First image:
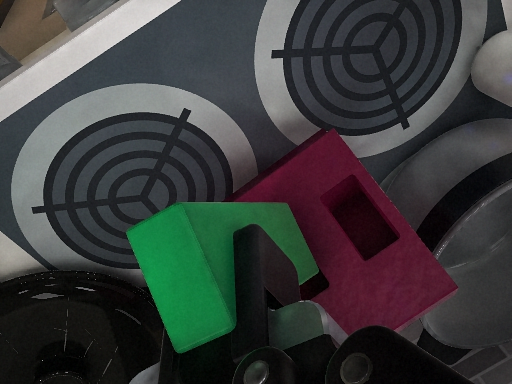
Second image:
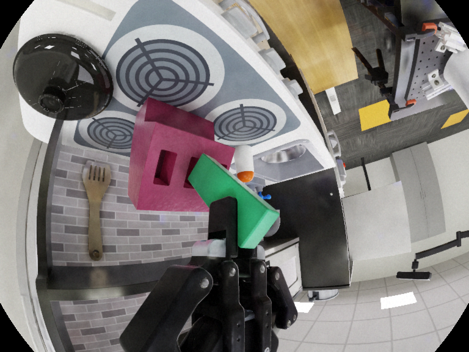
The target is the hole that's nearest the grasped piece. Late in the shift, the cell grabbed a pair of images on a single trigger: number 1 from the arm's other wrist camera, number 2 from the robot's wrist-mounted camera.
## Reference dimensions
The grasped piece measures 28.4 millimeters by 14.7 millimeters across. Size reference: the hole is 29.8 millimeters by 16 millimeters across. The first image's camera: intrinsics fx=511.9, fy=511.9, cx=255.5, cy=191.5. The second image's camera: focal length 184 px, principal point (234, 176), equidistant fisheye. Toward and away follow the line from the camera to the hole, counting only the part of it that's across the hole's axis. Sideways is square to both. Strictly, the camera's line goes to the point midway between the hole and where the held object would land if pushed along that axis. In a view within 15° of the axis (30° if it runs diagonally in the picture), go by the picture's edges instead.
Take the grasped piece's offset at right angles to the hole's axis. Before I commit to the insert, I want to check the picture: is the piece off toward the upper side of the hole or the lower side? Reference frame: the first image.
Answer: It's off toward the upper side in the picture.
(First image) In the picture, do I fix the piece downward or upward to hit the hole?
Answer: Fix it downward in the picture.
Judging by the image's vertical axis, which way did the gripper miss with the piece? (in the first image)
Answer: Up
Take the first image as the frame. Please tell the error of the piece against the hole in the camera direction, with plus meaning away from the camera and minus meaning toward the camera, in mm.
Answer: +3.9 mm
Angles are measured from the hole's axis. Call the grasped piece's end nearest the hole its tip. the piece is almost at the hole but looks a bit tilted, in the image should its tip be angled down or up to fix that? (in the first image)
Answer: its tip should be angled down.
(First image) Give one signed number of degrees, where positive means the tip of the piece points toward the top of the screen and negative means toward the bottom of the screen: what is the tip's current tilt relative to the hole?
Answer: 12
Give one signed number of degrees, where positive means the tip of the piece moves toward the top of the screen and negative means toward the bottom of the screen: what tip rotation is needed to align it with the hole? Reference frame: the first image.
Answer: -12
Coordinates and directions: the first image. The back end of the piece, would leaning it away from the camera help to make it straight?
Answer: Yes
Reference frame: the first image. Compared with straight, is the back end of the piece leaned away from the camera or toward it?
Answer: Toward the camera
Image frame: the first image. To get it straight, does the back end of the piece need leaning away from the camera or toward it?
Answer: Away from the camera
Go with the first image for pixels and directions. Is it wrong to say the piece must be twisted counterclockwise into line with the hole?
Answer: No
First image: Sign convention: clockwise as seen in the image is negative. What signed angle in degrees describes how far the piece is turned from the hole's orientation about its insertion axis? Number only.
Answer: -11
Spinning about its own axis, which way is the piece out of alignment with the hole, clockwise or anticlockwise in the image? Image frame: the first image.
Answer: It's out clockwise.
